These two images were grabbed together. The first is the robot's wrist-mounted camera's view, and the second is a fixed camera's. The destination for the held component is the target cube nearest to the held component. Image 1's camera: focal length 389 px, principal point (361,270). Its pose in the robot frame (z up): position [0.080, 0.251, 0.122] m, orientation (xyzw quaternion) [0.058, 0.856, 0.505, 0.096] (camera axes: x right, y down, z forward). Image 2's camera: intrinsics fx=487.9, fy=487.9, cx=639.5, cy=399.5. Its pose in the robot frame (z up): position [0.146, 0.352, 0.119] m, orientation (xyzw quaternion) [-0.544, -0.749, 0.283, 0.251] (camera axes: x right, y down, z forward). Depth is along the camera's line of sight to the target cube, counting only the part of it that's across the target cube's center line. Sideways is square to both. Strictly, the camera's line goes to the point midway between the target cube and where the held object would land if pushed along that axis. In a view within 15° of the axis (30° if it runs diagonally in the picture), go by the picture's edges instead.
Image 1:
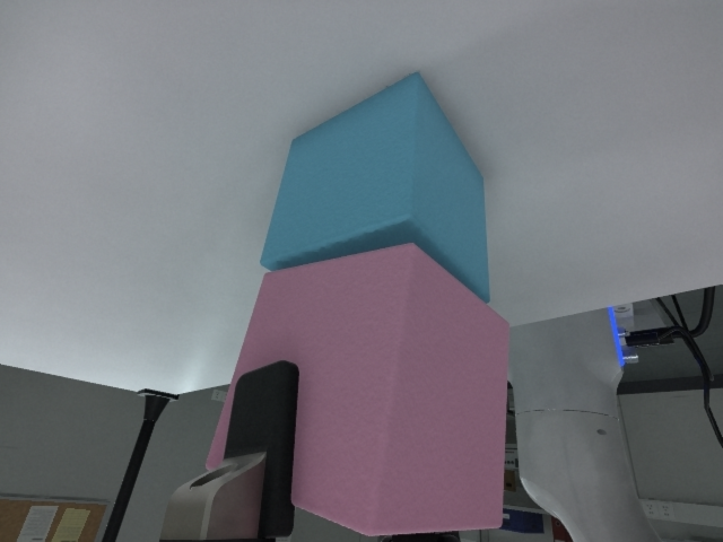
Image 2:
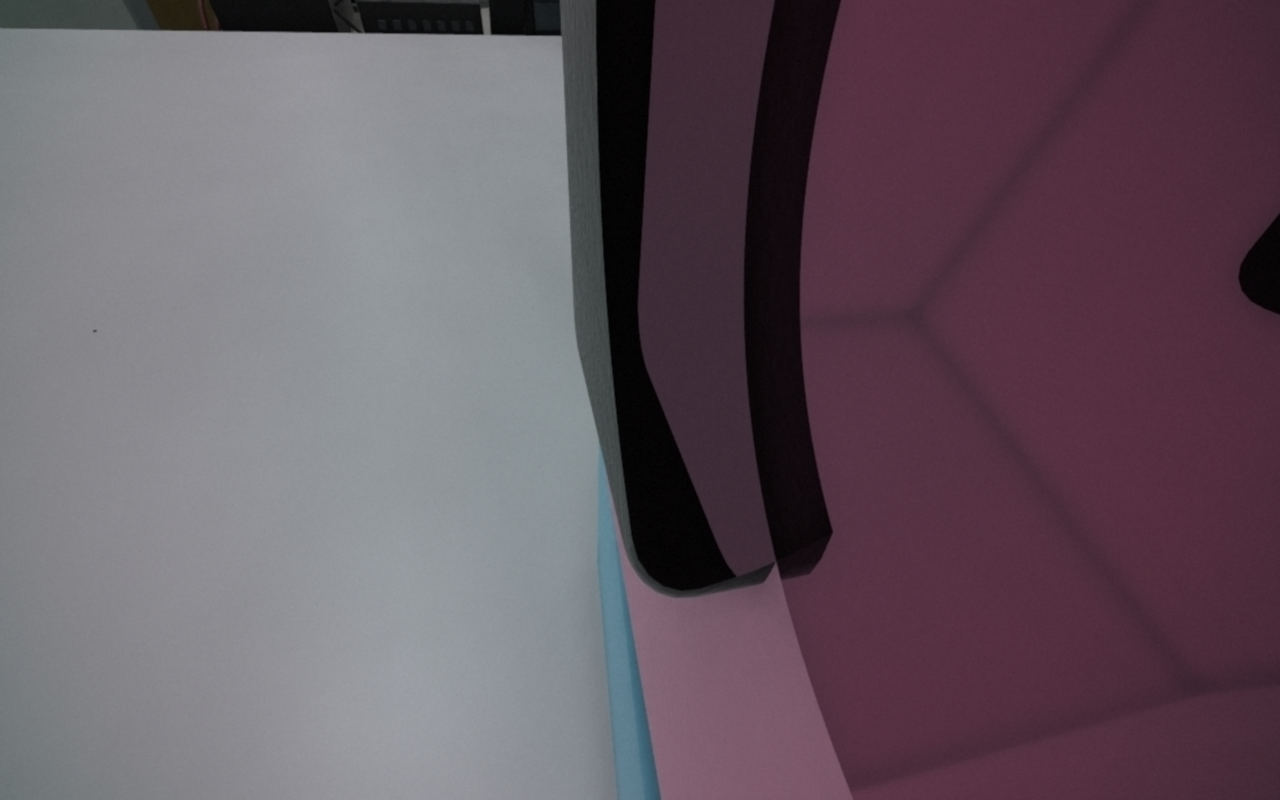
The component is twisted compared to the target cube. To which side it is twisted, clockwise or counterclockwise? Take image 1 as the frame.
Counterclockwise
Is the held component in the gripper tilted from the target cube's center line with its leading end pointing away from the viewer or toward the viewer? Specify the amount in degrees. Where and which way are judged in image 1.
toward, 5°
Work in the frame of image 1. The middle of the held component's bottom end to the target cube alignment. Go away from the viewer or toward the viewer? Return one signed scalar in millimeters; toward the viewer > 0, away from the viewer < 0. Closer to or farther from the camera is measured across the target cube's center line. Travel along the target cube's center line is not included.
-3.2
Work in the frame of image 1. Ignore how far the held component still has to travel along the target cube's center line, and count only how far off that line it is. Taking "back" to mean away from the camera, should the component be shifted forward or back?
back
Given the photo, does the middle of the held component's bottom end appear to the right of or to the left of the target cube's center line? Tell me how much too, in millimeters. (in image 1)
right, 3.7 mm
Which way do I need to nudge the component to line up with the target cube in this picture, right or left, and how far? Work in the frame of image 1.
Left, 3.7 mm
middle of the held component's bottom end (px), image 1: (387,296)
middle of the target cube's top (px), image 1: (377,285)
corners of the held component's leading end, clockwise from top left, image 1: (263,271), (413,239), (511,322), (373,327)
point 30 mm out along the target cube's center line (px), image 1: (369,369)
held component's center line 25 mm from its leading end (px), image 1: (374,370)
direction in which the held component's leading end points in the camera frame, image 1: [0.18, -0.90, 0.39]
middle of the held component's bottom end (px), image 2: (834,482)
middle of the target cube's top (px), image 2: (838,536)
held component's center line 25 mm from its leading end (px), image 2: (947,355)
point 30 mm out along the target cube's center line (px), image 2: (955,373)
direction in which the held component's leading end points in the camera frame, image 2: [-0.11, 0.61, 0.78]
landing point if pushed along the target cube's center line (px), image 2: (820,505)
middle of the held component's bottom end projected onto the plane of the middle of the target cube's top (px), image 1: (388,282)
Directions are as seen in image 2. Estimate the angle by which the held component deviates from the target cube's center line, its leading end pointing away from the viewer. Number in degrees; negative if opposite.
3
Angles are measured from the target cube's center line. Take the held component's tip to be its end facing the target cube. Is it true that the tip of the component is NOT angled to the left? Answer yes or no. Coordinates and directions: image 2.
no
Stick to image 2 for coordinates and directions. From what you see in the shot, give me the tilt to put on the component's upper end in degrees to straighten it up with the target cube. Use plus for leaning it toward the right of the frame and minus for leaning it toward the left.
-6°
